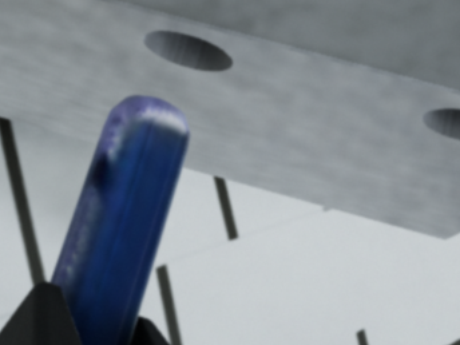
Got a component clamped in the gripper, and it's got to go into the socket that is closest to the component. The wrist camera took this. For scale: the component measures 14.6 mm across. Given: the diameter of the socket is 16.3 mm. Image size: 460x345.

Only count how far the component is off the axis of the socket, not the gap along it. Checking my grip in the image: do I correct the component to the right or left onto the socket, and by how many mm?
Right, 2.5 mm

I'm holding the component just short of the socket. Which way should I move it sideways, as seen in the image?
Right.

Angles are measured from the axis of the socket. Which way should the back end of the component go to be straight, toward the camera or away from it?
Away from the camera, by 4°.

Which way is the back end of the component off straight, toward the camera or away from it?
Toward the camera, by 4°.
